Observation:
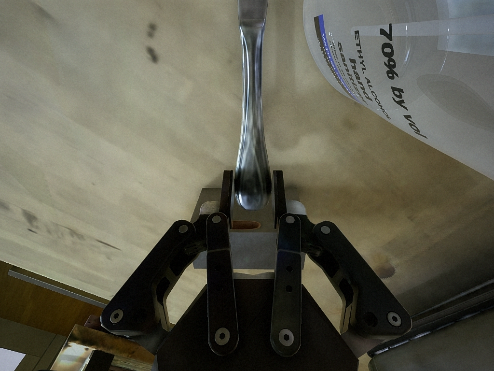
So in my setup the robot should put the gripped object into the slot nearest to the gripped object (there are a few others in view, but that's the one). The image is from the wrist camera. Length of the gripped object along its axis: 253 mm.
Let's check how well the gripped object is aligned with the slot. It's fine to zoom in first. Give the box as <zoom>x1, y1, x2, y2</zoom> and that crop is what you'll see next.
<zoom>130, 80, 340, 290</zoom>
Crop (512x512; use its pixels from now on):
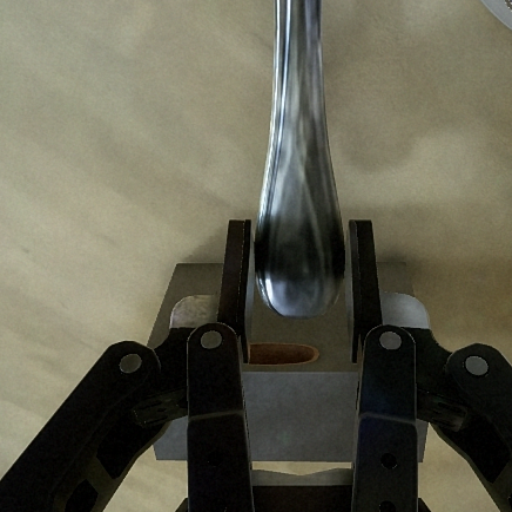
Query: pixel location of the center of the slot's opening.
(267, 353)
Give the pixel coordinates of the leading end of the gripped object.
(299, 318)
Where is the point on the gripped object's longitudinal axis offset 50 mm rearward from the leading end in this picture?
(299, 168)
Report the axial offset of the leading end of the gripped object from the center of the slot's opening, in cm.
1.66 cm
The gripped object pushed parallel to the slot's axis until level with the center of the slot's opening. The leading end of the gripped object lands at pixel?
(300, 357)
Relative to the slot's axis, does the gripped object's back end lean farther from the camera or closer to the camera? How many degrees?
farther, 7°
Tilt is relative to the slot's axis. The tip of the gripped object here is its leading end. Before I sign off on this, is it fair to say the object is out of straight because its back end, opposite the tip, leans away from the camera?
Yes
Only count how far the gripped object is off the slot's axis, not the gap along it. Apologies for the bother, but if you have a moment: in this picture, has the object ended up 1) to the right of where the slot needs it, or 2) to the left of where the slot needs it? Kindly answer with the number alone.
1
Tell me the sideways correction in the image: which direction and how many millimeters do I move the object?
Left, 11.0 mm
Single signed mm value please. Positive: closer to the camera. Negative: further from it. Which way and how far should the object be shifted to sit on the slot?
-2.5
